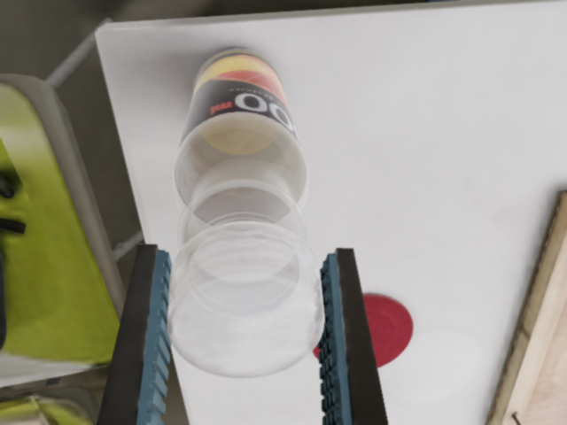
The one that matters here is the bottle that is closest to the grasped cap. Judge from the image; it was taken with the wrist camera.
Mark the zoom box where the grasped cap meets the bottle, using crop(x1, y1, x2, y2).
crop(130, 160, 370, 400)
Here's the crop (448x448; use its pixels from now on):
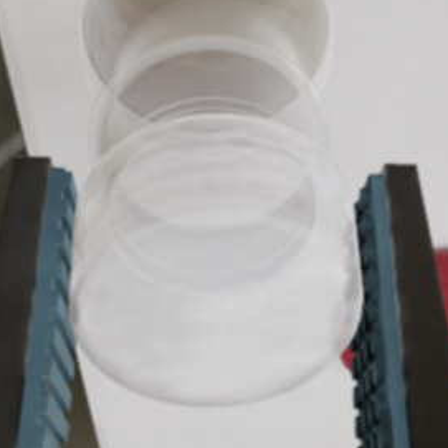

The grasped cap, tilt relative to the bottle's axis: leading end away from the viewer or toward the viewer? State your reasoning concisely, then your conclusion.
Leading end at (215, 219)
20 mm back along its center line: (218, 321)
If it were straight, that would be at (217, 311)
The difference has a component of 9.9 px away from the viewer
At about 5.5 px/mm, that's 9.9 / 5.5 = 1.8 mm
Its rear end leans asin(1.8 / 20) = 5° that way, so its leading end points toward the viewer
Final answer: toward

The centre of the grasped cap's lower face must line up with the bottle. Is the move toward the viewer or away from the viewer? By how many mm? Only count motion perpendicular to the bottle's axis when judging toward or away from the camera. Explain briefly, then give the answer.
Leading end at (215, 219), bottle at (212, 201)
Gap along the axis ≈ 3.7 mm
Pushed straight on, it lands at (215, 204)
Its miss has a component of 3.2 px away from the viewer
Scale that way ≈ 5.12 px/mm
Offset = 3.2 / 5.12 = 0.6 mm
Final answer: 0.6 mm toward

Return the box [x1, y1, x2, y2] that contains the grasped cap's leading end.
[75, 107, 352, 311]

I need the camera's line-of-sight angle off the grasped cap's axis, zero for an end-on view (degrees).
43

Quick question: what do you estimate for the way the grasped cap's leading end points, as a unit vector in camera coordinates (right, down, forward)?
[-0.09, -0.58, 0.81]
